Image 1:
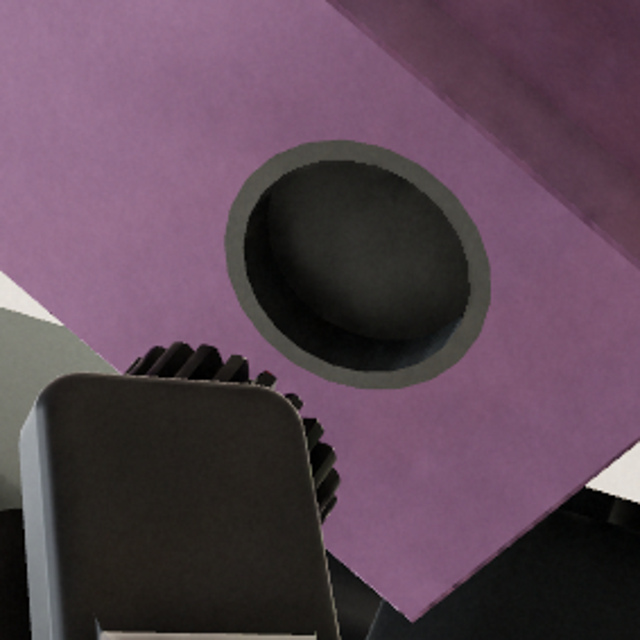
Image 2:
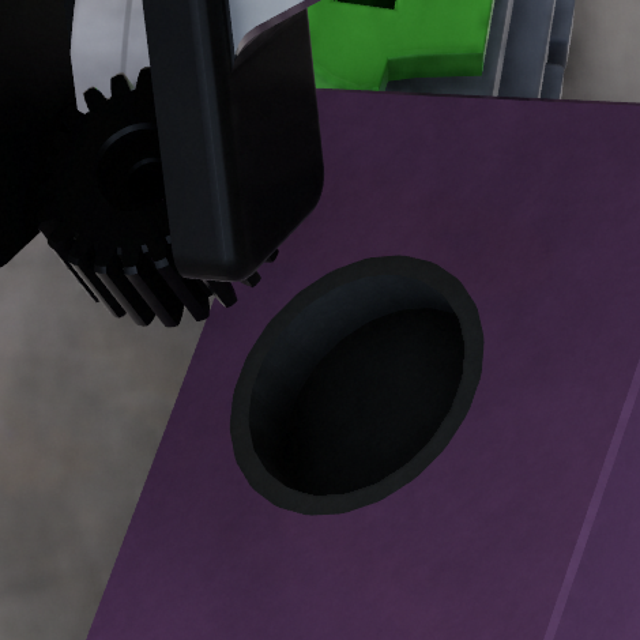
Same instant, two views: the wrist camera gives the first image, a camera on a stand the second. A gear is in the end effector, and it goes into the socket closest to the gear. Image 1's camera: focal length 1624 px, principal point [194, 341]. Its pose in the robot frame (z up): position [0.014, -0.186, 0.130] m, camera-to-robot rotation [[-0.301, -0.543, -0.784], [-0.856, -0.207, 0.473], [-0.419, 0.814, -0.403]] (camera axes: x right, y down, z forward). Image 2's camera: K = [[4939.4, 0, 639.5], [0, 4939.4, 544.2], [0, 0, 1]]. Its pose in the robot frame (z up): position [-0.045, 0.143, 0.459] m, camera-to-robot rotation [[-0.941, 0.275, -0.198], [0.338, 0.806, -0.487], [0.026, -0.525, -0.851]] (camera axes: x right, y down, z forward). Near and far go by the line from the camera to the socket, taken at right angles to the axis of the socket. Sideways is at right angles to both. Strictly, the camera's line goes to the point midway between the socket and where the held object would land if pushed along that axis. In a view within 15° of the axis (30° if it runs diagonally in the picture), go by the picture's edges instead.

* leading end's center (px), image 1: [232, 436]
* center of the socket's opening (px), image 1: [353, 269]
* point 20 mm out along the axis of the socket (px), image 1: [285, 365]
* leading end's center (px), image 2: [181, 226]
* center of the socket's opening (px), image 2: [355, 384]
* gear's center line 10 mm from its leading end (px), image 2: [144, 176]
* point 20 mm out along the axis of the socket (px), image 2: [251, 288]
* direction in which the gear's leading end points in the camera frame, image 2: [0.26, 0.40, 0.88]
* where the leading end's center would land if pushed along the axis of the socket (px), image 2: [355, 385]
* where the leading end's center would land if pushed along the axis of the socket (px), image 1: [351, 269]
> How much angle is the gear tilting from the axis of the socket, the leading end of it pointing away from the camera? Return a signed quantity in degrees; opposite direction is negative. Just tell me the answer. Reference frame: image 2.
11
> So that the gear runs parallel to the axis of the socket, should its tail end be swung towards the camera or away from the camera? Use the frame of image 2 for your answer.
away
